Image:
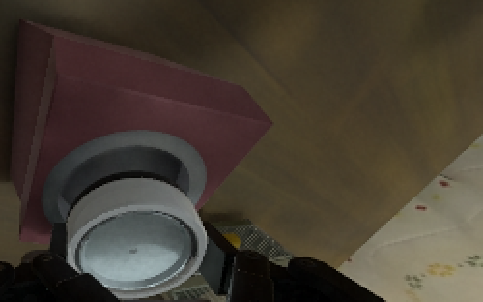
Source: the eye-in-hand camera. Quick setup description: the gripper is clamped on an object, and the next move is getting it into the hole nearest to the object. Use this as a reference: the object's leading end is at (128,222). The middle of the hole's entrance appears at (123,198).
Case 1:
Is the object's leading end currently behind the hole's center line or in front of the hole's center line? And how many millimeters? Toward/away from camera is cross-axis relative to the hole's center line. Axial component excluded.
13 mm behind
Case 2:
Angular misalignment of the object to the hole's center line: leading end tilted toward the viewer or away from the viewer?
away
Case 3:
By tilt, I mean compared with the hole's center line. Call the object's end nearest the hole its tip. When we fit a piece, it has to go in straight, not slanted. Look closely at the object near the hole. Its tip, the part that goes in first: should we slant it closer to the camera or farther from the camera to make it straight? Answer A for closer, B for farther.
A
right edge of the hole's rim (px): (190,182)
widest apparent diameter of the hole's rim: 135 px
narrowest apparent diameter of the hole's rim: 87 px
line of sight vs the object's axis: 43.1°
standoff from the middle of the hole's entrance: 7 mm
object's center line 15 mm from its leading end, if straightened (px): (133,244)
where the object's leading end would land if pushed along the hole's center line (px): (125,213)
